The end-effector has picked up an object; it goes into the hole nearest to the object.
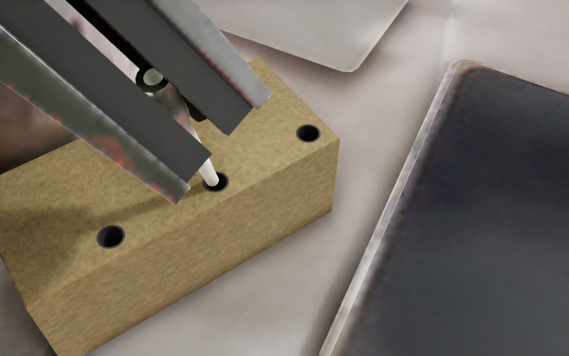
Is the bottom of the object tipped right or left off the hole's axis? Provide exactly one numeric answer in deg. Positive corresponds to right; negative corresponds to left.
+11.1
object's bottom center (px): (212, 180)
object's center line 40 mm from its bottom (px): (163, 99)
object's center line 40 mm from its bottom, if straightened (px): (197, 64)
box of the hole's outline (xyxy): [204, 173, 226, 190]
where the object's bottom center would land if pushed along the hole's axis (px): (213, 183)
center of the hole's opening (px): (215, 181)

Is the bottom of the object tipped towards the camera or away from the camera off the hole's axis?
away

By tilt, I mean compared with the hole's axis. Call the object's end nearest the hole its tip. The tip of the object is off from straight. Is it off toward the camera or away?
away
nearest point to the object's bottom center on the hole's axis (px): (215, 178)

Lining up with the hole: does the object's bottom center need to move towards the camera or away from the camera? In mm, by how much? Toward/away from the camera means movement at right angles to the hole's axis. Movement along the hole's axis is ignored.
away, 0.5 mm

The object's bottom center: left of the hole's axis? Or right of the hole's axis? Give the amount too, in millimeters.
left, 0.7 mm

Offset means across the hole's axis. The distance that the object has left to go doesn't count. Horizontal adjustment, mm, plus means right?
0.7 mm
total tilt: 15.8 deg
